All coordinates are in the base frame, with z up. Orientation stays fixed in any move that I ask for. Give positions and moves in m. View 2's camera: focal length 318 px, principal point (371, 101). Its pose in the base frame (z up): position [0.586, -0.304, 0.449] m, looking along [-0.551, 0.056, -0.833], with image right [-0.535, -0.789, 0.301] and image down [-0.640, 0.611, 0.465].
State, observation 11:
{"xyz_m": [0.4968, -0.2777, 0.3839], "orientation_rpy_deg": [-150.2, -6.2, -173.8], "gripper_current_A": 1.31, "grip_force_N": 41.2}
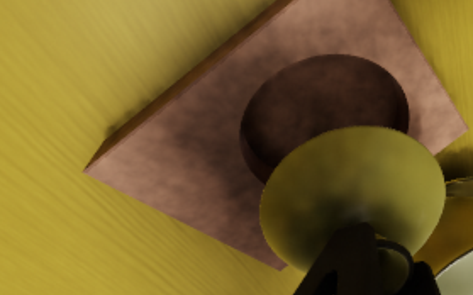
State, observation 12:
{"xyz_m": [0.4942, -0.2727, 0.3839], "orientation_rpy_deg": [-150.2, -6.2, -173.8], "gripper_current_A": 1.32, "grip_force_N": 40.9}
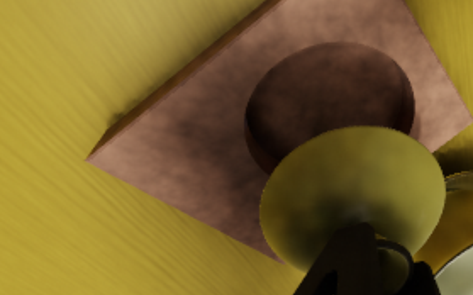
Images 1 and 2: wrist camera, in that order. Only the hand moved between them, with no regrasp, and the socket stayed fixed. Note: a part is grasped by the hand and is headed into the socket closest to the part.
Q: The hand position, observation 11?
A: [0.4968, -0.2777, 0.3839]
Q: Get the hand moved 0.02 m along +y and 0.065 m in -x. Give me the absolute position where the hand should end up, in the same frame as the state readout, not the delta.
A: [0.4292, -0.2527, 0.3839]
